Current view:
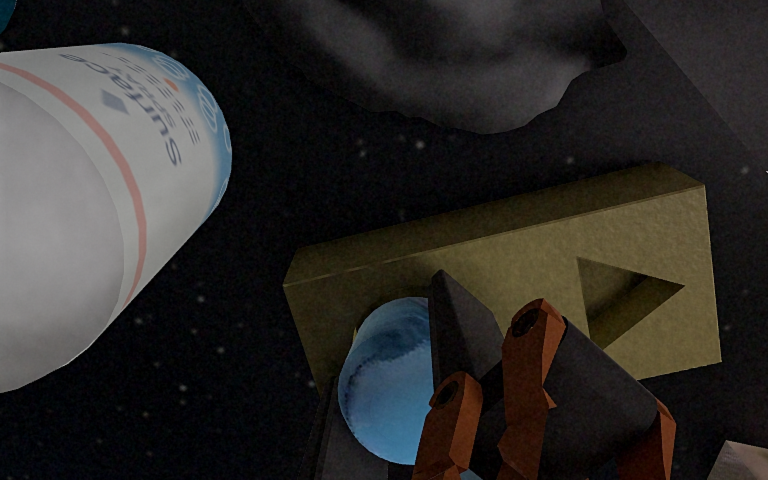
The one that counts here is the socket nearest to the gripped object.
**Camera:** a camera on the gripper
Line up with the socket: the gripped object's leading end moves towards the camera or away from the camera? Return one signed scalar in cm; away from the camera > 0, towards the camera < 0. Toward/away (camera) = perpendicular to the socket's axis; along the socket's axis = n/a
+0.01

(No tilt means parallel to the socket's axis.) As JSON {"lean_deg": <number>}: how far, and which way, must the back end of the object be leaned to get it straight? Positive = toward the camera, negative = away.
{"lean_deg": -6}

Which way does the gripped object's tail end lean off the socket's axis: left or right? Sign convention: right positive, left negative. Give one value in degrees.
-7
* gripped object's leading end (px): (416, 357)
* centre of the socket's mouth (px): (417, 345)
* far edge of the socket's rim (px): (422, 401)
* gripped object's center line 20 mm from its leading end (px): (410, 388)
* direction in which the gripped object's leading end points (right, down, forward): [0.13, -0.24, 0.96]
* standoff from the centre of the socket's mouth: 0.76 cm
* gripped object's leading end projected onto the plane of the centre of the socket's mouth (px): (415, 345)
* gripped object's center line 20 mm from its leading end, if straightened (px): (419, 395)
